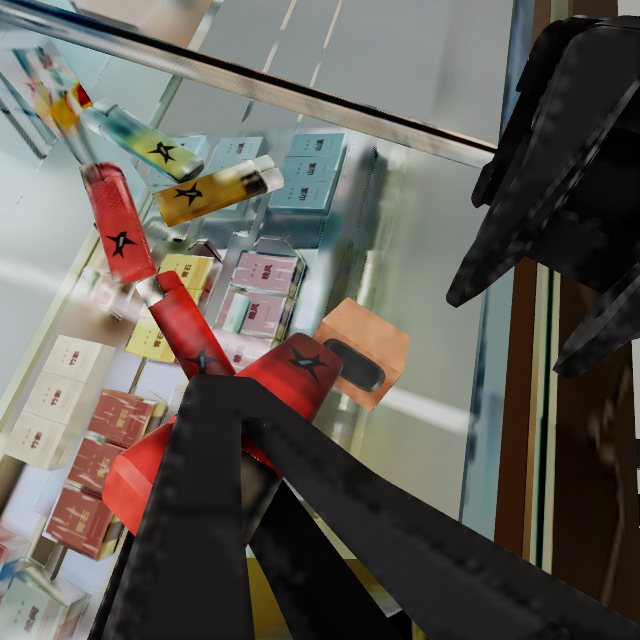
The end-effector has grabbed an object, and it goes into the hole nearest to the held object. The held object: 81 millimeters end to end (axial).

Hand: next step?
Swing the object's rear end 5 degrees left and 7 degrees down in the image, pivoting on its leading end. Shift the object 10 mm right and 11 mm down in the image. Then push it straight in.
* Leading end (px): [316, 353]
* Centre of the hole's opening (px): [351, 365]
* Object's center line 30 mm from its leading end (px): [288, 384]
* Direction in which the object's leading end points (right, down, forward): [0.26, -0.20, 0.94]
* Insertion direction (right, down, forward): [0.35, -0.31, 0.89]
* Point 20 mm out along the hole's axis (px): [337, 389]
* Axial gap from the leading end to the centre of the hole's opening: 15 mm
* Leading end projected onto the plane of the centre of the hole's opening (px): [328, 339]
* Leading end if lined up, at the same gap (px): [341, 382]
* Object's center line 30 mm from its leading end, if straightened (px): [281, 393]
